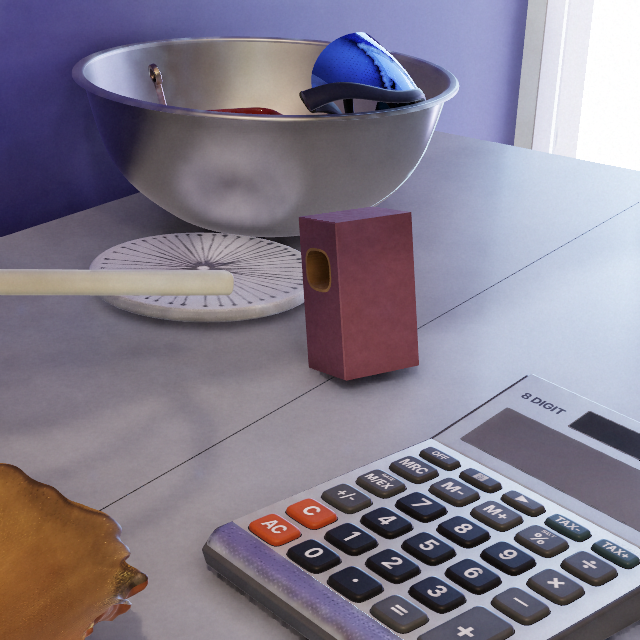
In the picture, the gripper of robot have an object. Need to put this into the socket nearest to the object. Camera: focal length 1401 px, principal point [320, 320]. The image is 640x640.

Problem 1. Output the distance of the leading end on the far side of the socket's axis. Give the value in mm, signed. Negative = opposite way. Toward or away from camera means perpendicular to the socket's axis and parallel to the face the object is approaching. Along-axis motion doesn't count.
-6.5
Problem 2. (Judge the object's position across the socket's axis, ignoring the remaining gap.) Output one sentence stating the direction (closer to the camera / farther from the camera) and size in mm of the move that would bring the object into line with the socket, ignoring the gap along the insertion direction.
Move it 6.5 mm farther from the camera.
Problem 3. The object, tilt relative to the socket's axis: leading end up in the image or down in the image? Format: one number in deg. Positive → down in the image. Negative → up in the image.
7
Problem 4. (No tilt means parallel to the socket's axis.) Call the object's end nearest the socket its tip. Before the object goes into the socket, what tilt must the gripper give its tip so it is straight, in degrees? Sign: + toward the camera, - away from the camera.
+2°
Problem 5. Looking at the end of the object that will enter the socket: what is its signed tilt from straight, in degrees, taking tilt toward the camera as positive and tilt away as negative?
-2°
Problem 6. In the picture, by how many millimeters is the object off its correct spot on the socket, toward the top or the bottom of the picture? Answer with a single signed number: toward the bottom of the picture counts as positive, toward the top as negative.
-0.7 mm
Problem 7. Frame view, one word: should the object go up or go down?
down
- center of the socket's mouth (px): [318, 269]
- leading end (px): [228, 282]
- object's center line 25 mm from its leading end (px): [166, 284]
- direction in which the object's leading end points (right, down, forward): [0.86, -0.04, 0.52]
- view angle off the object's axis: 63°
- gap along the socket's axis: 41.8 mm
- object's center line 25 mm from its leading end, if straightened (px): [166, 292]
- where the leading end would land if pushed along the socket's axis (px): [326, 266]
